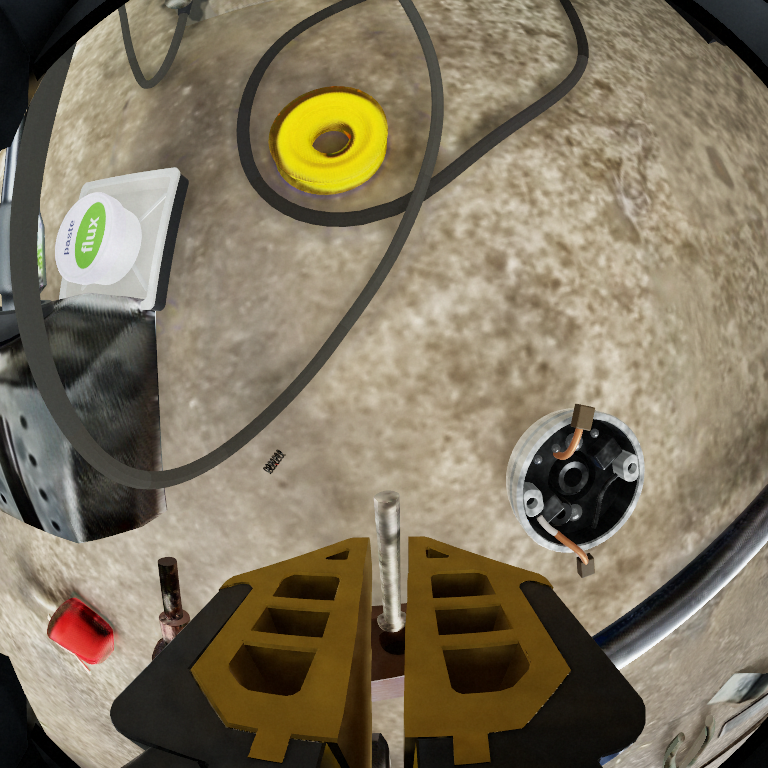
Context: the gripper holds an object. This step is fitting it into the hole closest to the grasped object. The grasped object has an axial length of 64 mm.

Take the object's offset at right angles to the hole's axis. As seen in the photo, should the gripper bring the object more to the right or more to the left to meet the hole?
It should bring it more to the right.

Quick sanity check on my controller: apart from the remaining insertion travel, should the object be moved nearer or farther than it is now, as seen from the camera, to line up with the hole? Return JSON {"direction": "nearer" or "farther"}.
{"direction": "nearer"}

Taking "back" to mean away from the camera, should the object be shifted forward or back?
forward

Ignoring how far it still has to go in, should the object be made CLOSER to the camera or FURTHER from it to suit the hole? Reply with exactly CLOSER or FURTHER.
CLOSER

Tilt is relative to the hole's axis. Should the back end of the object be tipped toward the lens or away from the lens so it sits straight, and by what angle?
Toward the lens, 2°

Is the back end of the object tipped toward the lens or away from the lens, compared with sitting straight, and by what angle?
Away from the lens, 2°
